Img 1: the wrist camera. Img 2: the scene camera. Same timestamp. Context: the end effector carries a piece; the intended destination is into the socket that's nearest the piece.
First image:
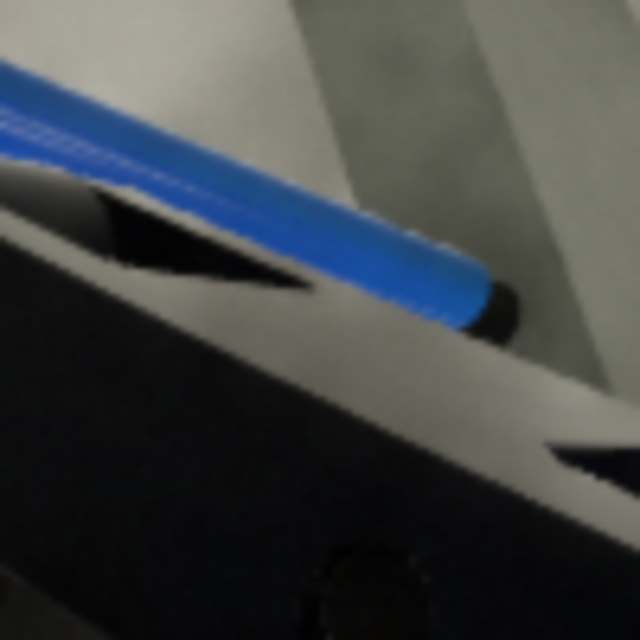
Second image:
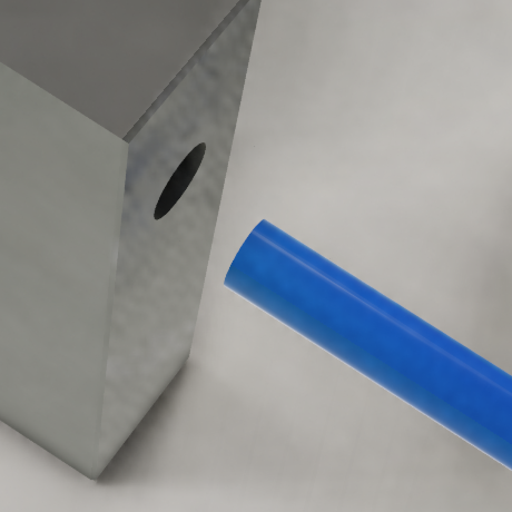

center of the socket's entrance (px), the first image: (485, 321)
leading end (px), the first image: (460, 293)
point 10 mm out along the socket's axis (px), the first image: (431, 301)
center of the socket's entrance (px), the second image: (180, 181)
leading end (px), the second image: (243, 251)
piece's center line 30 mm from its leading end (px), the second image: (489, 412)
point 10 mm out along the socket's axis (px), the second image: (259, 232)
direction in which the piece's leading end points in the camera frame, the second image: [-0.83, -0.55, 0.10]
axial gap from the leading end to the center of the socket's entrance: 10 mm
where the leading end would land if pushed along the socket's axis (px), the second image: (160, 199)
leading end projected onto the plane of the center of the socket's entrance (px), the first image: (515, 315)
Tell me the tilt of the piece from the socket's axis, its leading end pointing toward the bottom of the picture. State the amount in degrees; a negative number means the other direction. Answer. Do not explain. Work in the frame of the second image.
-1
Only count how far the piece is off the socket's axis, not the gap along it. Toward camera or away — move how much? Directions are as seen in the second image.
3 mm away from the camera.
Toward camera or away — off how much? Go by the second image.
3 mm toward the camera.
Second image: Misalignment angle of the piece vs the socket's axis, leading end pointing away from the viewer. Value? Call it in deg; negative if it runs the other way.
1
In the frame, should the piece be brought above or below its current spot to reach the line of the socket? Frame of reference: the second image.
Above
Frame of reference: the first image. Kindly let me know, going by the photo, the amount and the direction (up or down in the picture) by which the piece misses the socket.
Up, 2 mm
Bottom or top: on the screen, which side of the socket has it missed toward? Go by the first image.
top
